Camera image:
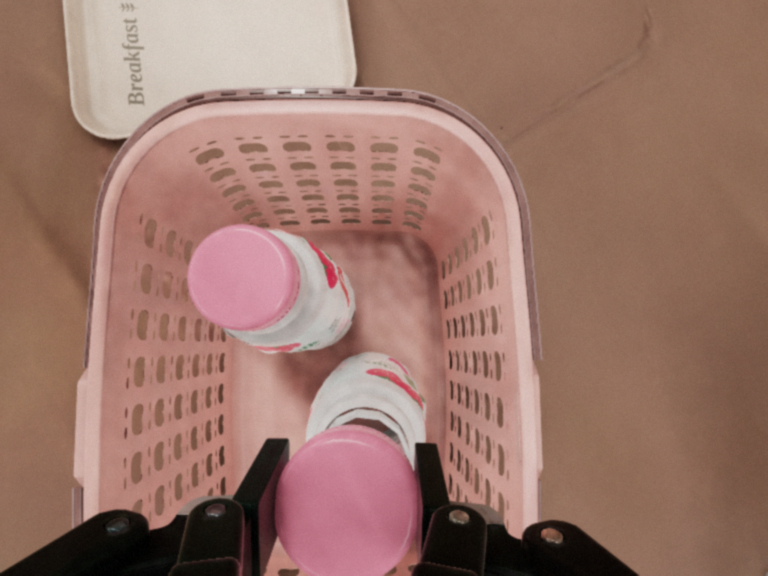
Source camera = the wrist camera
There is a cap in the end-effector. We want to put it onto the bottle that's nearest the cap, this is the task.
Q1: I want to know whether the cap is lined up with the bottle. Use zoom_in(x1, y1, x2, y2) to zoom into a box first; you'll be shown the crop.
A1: zoom_in(220, 326, 470, 576)
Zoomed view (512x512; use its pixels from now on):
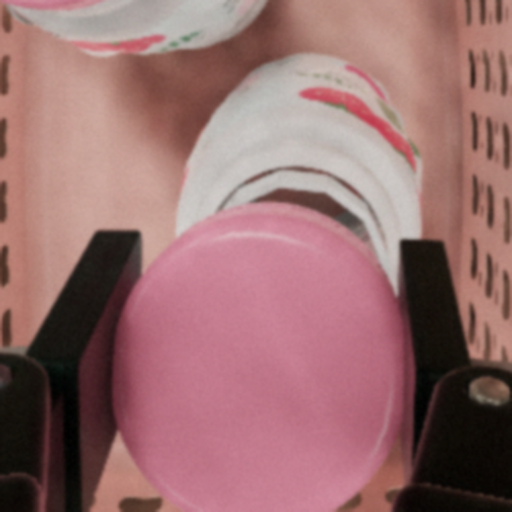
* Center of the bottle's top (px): [293, 279]
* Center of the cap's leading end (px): [266, 345]
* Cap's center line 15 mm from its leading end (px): [259, 370]
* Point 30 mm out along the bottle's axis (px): [285, 329]

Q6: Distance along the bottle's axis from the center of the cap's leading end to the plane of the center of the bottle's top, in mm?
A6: Hard to tell when looking along the axis: about 23 to 44 mm. A look from the side would settle it.
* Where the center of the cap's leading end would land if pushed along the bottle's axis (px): [277, 288]

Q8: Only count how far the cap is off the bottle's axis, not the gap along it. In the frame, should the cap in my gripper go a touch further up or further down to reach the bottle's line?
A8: up

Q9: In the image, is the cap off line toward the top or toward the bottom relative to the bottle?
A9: Toward the bottom

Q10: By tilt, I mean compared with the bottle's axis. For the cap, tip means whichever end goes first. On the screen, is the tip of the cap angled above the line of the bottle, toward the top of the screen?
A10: No

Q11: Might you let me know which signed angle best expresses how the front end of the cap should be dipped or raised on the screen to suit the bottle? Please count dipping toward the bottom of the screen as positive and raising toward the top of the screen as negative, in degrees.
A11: -4°

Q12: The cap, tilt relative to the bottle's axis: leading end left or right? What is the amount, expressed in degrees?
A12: 0°
